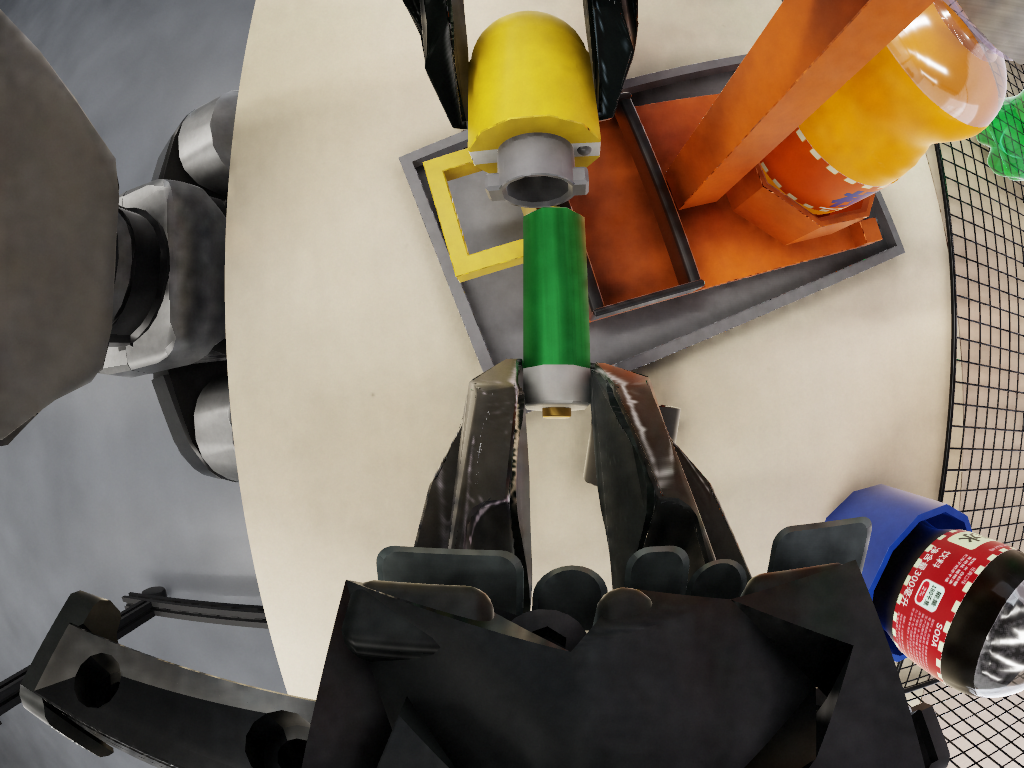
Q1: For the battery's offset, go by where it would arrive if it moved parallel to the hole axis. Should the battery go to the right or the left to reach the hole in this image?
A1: The left
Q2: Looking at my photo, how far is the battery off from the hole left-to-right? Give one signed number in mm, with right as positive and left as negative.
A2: +3 mm
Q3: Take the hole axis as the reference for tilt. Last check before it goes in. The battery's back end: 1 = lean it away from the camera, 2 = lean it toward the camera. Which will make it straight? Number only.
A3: 1
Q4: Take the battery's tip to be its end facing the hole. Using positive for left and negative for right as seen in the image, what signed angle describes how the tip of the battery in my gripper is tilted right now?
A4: -2°
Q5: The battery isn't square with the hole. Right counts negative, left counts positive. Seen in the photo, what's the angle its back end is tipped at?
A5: 2°
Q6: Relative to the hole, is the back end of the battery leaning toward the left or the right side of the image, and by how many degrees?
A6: Toward the left side, 2 degrees
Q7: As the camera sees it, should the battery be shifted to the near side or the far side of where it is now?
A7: the far side
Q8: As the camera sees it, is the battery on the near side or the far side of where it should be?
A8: the near side
